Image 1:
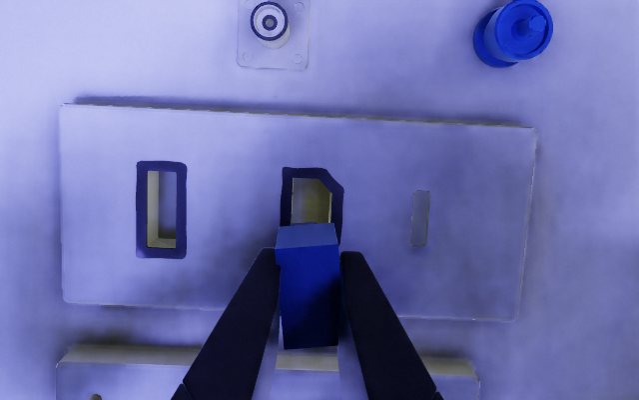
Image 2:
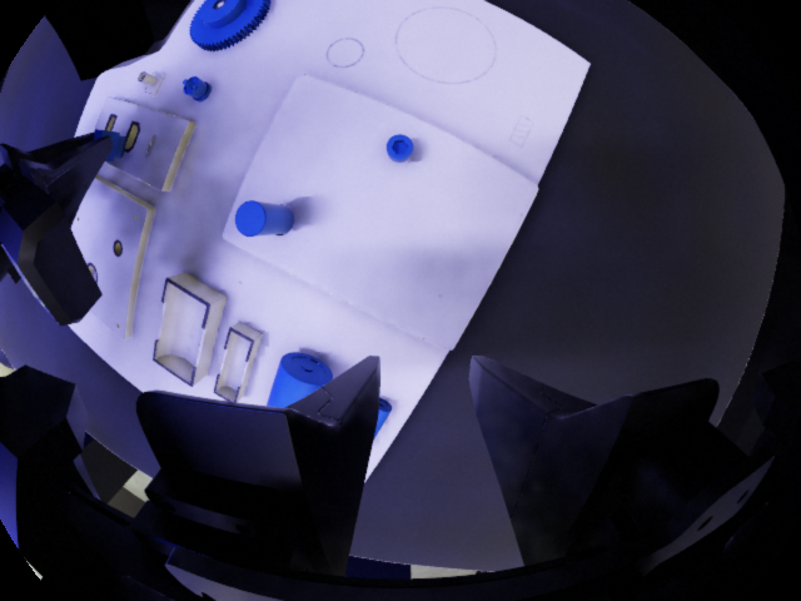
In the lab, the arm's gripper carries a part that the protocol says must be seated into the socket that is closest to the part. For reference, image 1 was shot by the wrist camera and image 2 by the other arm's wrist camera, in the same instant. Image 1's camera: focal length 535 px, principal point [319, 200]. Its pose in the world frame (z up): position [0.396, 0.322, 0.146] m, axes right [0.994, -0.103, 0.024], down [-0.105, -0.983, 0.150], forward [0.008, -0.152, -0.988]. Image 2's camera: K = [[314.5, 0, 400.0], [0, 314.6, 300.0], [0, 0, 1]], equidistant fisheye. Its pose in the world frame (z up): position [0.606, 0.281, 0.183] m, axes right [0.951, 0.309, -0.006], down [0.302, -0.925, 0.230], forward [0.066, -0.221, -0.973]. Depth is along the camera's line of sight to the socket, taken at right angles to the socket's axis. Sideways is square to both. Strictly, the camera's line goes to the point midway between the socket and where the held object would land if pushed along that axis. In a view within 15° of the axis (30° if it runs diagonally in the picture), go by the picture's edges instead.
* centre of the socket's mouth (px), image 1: [311, 215]
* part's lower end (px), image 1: [309, 255]
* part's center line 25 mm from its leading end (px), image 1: [310, 294]
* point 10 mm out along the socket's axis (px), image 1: [311, 223]
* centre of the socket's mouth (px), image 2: [131, 137]
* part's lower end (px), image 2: [122, 147]
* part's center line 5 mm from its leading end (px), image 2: [117, 146]
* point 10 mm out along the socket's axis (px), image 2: [122, 135]
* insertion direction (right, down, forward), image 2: [0.01, -0.23, 0.97]
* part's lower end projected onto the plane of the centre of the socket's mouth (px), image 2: [127, 148]
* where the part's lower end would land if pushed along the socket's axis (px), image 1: [309, 249]
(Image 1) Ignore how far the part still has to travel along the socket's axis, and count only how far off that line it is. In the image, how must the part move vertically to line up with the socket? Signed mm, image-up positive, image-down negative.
+8.7 mm
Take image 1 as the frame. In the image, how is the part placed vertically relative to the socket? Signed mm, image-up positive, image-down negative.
-8.7 mm
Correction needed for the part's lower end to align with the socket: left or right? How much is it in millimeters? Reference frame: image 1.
right, 0.5 mm
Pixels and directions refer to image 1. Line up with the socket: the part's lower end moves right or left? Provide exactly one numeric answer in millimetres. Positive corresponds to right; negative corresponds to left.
0.5
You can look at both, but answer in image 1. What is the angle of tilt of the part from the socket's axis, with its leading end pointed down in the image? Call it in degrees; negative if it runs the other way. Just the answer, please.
-4
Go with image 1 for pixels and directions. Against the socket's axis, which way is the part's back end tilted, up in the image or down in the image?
down
